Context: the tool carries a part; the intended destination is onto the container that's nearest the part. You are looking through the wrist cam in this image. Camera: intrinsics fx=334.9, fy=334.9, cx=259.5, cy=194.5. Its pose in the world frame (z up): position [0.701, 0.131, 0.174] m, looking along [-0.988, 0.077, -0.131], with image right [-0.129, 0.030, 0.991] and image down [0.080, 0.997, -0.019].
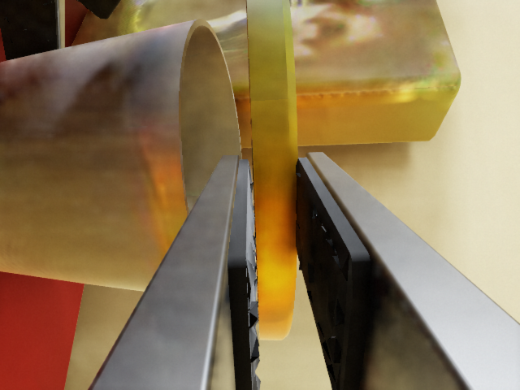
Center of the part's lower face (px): [252, 174]
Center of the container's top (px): [223, 174]
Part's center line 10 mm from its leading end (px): [277, 173]
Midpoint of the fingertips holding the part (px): [273, 206]
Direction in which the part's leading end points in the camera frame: [-1.00, 0.04, -0.02]
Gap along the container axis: 0.019 m
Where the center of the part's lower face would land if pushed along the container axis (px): [207, 175]

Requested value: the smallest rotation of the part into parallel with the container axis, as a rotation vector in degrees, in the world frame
[0, 9, 0]

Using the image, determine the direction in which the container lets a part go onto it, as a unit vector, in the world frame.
[0.00, 0.00, -1.00]

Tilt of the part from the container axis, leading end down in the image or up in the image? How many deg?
Down, 0.6 deg

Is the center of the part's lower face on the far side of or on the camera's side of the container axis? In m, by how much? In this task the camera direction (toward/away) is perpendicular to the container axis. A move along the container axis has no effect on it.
Camera's side, 0.026 m

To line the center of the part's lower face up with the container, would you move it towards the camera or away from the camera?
Away

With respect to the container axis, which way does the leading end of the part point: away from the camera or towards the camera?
Towards

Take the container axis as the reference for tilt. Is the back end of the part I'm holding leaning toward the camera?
No.

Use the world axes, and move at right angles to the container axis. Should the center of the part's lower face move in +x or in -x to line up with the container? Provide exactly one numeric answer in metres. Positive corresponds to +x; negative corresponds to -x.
-0.026
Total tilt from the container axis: 8.8 deg
